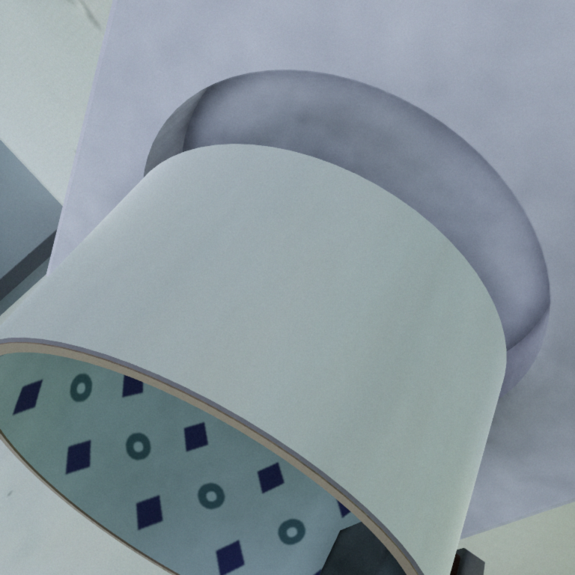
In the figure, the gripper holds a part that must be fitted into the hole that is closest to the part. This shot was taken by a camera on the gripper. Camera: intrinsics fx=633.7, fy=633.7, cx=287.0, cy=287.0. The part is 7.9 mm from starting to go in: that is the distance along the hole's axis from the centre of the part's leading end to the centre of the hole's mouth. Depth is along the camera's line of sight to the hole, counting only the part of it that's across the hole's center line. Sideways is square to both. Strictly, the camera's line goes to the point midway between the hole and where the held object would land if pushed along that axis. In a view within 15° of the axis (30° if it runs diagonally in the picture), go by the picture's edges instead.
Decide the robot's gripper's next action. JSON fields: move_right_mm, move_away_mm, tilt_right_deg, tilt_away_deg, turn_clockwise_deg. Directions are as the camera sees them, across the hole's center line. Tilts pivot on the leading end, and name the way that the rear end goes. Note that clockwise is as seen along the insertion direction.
{"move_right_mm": -0.3, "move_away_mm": -5.0, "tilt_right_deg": -2, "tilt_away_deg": -4, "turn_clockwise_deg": 0}
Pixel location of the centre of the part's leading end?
[298, 318]
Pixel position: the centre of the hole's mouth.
[321, 278]
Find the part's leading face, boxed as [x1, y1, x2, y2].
[126, 142, 506, 441]
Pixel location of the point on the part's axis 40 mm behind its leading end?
[197, 492]
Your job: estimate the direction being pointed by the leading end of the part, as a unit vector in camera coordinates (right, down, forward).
[0.42, -0.68, 0.61]
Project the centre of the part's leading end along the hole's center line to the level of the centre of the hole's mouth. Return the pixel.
[314, 293]
